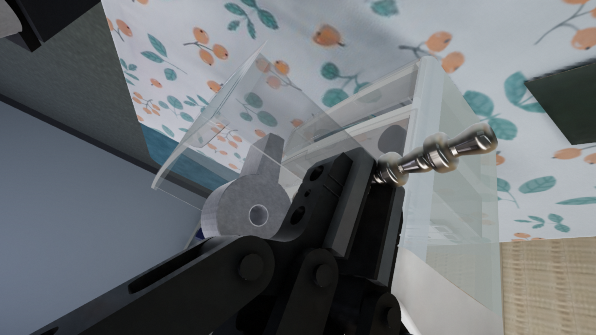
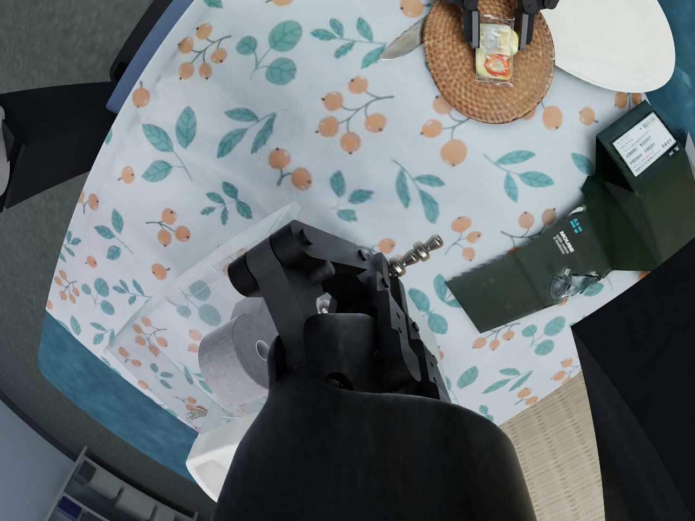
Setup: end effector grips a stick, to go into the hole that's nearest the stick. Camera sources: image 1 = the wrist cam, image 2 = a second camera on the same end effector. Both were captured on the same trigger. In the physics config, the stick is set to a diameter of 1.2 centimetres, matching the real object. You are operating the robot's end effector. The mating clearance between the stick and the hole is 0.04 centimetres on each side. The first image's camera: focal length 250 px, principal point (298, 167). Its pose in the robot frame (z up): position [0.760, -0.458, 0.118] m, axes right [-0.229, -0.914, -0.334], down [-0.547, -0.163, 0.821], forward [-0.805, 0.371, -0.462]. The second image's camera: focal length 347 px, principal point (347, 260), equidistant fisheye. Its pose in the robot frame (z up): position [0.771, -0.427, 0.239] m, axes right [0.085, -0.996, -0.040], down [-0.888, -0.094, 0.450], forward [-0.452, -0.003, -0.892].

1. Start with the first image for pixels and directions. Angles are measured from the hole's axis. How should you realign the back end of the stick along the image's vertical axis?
Tilt it down

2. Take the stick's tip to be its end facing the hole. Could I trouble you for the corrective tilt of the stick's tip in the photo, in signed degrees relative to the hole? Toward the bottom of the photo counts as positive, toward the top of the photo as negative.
-6.8°

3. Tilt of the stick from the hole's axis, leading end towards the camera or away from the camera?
towards

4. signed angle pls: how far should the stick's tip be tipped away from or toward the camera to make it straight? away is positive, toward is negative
+4.3°

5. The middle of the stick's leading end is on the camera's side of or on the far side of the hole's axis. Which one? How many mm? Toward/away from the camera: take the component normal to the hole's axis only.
camera's side, 2.3 mm

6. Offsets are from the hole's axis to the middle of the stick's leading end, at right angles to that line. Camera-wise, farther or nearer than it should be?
Nearer

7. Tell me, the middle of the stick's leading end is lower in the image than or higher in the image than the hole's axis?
higher

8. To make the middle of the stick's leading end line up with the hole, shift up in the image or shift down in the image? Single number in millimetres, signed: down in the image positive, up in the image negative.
+3.6
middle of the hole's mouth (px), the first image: (258, 215)
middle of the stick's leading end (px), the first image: (300, 202)
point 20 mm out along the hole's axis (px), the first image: (274, 213)
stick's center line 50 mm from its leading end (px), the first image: (393, 169)
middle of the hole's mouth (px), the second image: (263, 350)
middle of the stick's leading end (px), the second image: (323, 312)
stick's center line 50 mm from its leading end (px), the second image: (397, 266)
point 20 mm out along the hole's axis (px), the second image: (287, 338)
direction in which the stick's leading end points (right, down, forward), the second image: [-0.83, 0.54, 0.15]
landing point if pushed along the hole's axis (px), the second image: (260, 344)
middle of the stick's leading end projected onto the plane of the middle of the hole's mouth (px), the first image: (254, 210)
